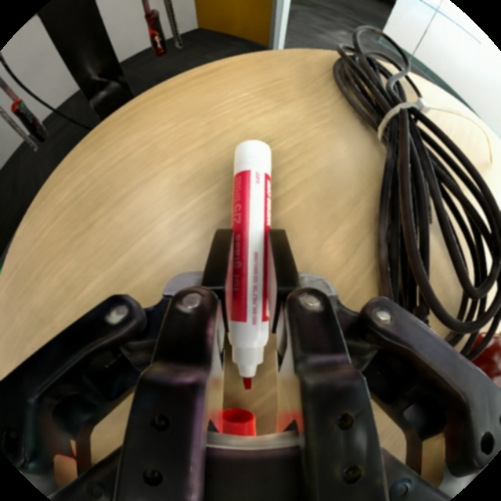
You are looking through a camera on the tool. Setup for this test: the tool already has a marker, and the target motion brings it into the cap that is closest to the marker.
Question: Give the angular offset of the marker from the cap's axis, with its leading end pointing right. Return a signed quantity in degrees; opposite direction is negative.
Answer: 0
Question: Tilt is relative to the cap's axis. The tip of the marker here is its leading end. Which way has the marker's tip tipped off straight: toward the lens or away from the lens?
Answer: Away from the lens, by 3°.
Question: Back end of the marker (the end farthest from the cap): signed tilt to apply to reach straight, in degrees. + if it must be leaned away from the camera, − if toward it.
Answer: 3°
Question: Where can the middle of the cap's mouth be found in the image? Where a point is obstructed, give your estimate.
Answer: [237, 415]
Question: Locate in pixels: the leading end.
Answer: [247, 388]
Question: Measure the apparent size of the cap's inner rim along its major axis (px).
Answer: 32 px
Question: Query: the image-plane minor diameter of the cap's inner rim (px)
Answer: 14 px
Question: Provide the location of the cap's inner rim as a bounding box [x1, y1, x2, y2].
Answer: [221, 409, 252, 423]
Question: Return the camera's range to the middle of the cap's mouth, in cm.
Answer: 10.6 cm
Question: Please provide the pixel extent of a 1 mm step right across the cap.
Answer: 2.3
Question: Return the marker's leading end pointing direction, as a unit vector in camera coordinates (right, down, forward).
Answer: [-0.02, 0.98, -0.20]
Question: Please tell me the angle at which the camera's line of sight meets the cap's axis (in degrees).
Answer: 61 degrees
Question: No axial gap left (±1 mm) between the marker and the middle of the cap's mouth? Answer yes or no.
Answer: No
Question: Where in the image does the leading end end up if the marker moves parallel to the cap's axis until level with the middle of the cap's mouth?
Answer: [246, 414]
